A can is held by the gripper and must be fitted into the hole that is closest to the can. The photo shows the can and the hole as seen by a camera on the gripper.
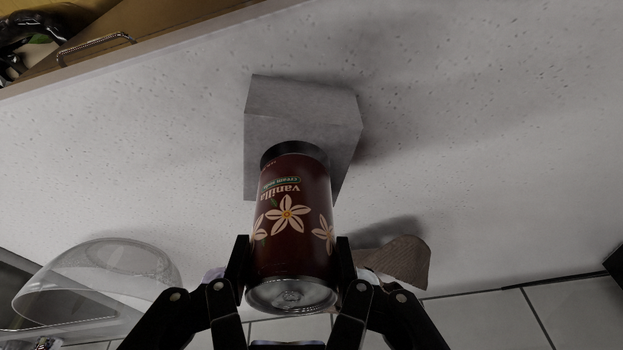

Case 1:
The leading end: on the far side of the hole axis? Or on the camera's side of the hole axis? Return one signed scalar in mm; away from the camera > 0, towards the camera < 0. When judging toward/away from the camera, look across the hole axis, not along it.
+4.4
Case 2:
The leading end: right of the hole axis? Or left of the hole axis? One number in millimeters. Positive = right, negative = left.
+0.1
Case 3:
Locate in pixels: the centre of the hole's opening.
(295, 167)
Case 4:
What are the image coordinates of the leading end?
(295, 173)
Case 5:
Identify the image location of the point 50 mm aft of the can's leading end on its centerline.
(293, 222)
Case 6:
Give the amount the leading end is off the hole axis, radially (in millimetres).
4.4 mm
